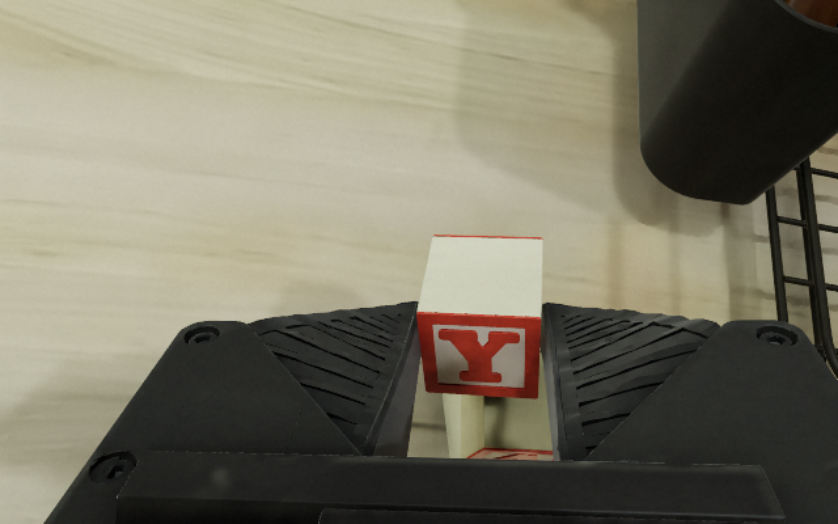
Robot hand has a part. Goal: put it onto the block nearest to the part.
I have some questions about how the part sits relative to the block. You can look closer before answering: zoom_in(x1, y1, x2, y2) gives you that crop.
zoom_in(310, 114, 720, 524)
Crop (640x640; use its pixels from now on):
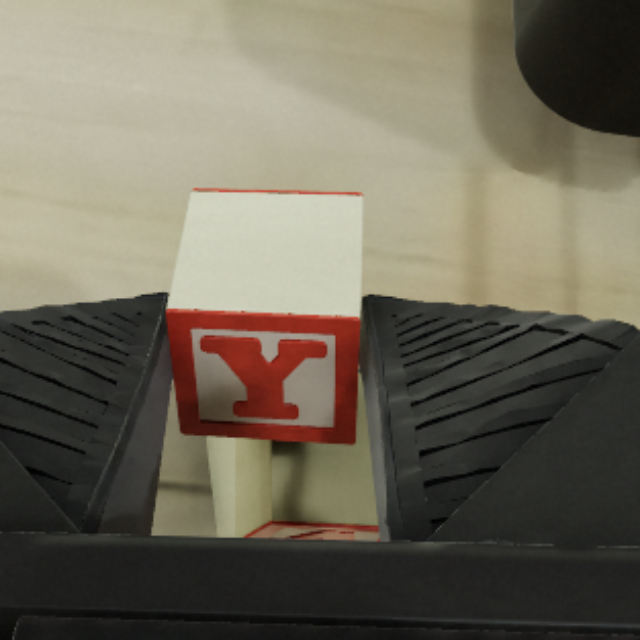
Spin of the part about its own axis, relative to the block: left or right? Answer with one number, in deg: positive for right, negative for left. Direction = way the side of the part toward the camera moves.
-8
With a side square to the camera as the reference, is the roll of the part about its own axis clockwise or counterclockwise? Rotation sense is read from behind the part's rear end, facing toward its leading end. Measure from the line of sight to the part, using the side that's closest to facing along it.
clockwise
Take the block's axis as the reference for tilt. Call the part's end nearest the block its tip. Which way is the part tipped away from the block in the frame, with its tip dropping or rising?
dropping
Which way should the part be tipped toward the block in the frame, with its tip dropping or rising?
rising
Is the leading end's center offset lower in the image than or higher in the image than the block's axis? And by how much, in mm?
higher, 9.5 mm
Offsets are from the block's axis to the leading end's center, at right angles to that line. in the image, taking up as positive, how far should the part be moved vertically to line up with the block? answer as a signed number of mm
-9.5 mm
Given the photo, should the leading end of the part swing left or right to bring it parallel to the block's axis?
left
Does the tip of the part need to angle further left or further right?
Further left
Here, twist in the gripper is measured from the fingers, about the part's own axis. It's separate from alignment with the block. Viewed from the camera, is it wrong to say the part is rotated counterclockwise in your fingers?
Yes
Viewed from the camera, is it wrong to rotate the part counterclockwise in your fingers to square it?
No
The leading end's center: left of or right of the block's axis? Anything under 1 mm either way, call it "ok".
left
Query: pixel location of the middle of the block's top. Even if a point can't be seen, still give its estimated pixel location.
(346, 445)
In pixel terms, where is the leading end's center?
(273, 372)
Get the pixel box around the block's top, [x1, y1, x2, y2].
[268, 360, 427, 533]
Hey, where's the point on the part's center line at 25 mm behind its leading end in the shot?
(270, 267)
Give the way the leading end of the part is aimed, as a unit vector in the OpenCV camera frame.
[0.08, 0.76, 0.65]
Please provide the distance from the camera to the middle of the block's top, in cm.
21.5 cm
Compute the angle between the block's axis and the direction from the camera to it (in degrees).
22°
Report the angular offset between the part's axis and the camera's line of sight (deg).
42°
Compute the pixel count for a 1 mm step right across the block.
5.2
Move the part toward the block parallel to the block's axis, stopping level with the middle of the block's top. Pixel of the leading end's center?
(255, 391)
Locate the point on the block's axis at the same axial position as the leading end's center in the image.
(370, 430)
